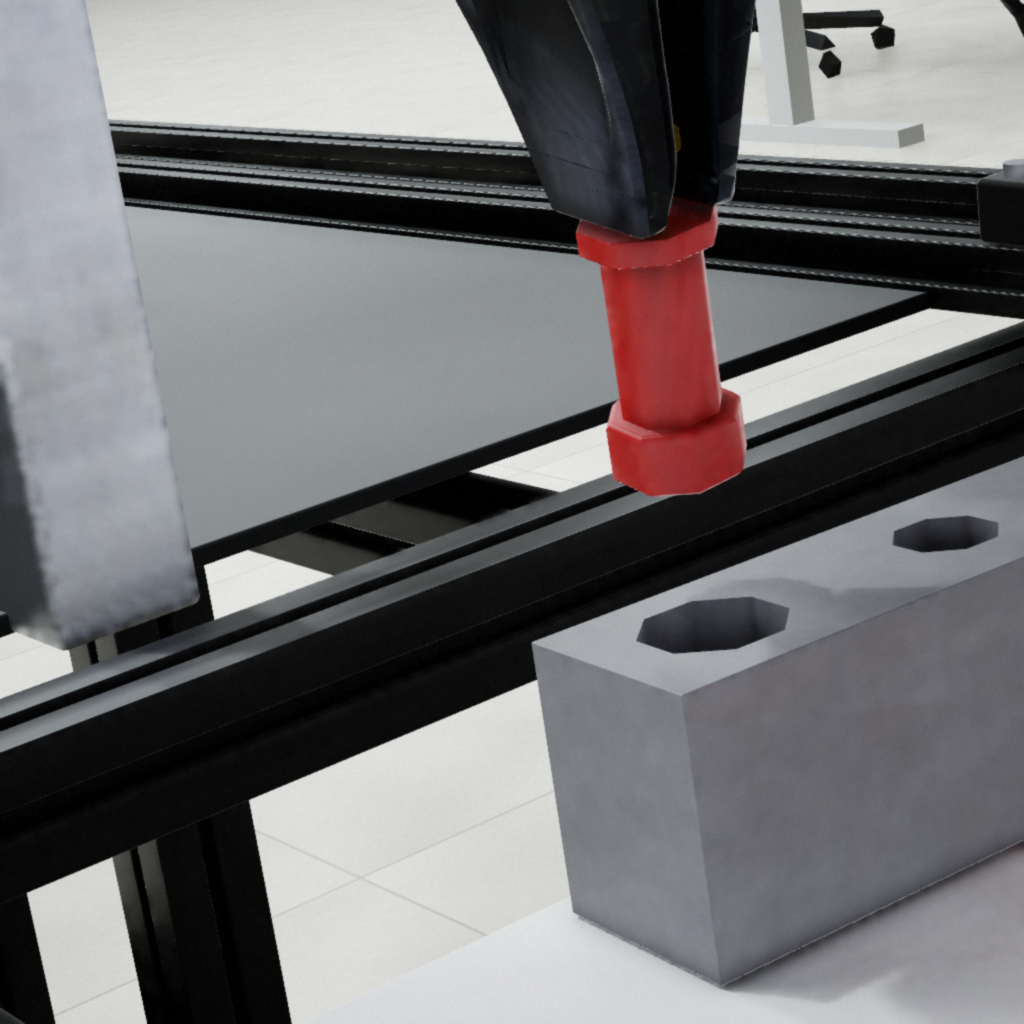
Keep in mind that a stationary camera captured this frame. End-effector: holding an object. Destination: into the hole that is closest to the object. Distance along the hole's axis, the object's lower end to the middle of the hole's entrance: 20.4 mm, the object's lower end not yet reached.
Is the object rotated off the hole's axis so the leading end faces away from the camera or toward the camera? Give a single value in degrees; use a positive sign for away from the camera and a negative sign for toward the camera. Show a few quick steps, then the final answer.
If it were straight, the object would be seen about 74° from end-on
It's seen about 63° from end-on
Its back end leans 74 - 63 = 11° toward the camera, so its leading end points away from the camera
=> 11
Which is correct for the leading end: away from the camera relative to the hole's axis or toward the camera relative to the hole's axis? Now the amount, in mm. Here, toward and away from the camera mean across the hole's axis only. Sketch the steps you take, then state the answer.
Leading end at (681, 467), hole at (713, 624)
Gap along the axis ≈ 20.4 mm
Pushed straight in, it lands at (698, 598)
Its miss has a component of 27.9 px away from the camera
Scale that way ≈ 2.28 px/mm
Offset = 27.9 / 2.28 = 12.2 mm
=> away, 12.2 mm
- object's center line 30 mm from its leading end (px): (654, 280)
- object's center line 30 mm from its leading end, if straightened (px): (654, 268)
